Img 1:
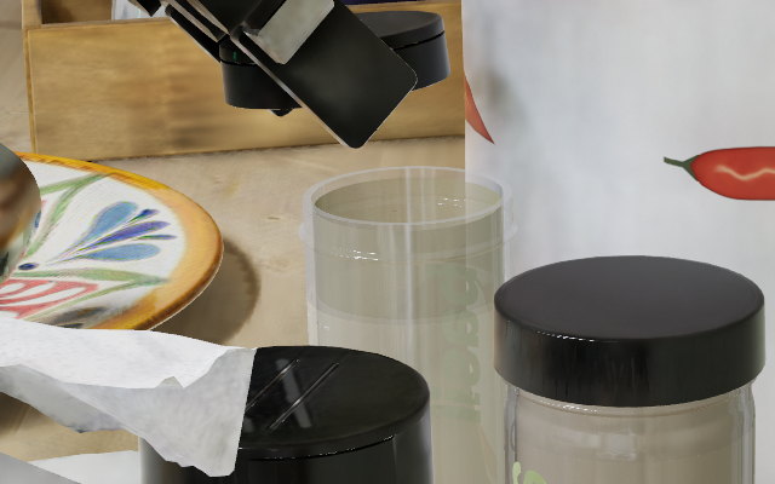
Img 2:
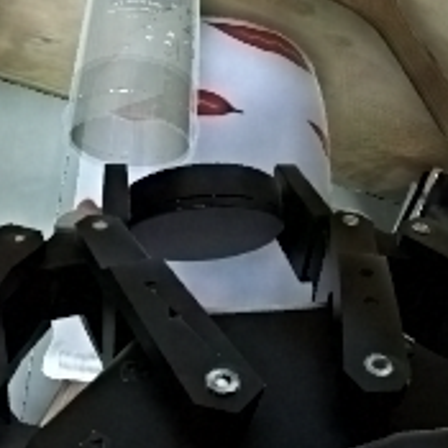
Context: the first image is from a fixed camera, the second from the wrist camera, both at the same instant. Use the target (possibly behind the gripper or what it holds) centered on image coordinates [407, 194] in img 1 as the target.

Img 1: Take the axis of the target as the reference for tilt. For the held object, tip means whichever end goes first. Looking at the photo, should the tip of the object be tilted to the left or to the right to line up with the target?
To the left.

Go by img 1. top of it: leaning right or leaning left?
left

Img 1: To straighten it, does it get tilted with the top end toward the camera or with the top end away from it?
Top toward

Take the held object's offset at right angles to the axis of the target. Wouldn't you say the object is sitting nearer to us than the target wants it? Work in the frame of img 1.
No

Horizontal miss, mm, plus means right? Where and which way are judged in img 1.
-15 mm

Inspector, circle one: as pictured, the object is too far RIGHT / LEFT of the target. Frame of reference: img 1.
Left
